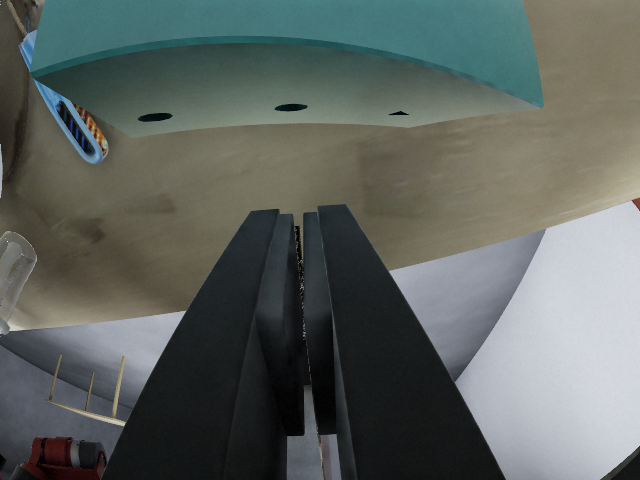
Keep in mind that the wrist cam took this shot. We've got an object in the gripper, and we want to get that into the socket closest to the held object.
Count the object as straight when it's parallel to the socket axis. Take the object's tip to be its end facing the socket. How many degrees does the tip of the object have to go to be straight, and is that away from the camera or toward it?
5°, away from the camera
